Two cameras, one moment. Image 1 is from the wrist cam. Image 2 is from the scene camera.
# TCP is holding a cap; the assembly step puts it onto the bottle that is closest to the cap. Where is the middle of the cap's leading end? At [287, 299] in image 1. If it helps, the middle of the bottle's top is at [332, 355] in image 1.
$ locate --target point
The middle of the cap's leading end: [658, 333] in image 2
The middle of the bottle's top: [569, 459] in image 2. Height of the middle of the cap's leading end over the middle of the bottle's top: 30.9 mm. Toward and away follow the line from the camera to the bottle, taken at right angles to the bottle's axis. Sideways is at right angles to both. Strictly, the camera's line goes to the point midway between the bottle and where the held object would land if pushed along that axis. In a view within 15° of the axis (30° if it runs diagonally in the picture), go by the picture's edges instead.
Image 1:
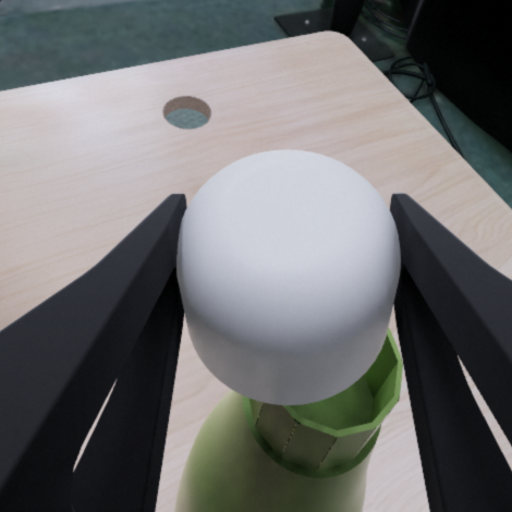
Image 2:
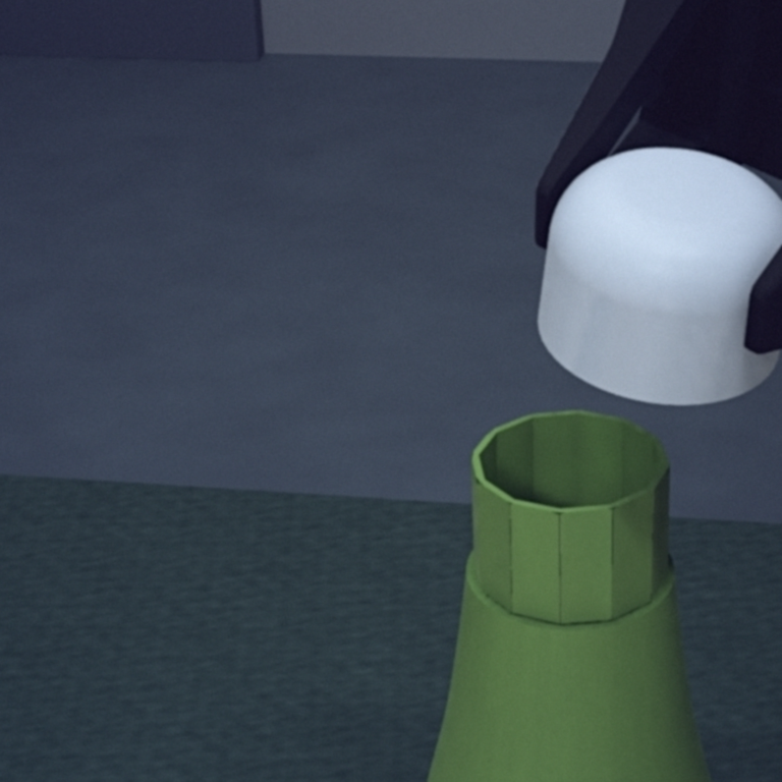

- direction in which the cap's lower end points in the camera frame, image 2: [-0.06, 0.81, 0.59]
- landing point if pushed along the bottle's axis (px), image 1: [266, 363]
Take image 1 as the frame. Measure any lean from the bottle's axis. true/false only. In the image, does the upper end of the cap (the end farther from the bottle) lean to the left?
true
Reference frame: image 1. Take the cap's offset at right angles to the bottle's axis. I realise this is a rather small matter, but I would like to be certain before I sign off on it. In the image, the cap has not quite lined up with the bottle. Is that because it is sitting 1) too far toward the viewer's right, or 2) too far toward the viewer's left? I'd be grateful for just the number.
2
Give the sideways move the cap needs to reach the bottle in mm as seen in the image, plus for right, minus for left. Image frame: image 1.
+14.4 mm
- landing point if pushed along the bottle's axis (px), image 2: [655, 479]
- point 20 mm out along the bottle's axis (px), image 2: [569, 367]
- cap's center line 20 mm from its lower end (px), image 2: [673, 238]
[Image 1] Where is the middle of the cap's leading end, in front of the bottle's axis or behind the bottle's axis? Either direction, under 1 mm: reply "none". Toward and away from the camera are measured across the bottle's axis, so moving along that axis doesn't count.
in front
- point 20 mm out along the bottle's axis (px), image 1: [351, 317]
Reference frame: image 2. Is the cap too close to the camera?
Yes.
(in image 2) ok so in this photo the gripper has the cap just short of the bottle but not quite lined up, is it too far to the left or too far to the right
too far to the right
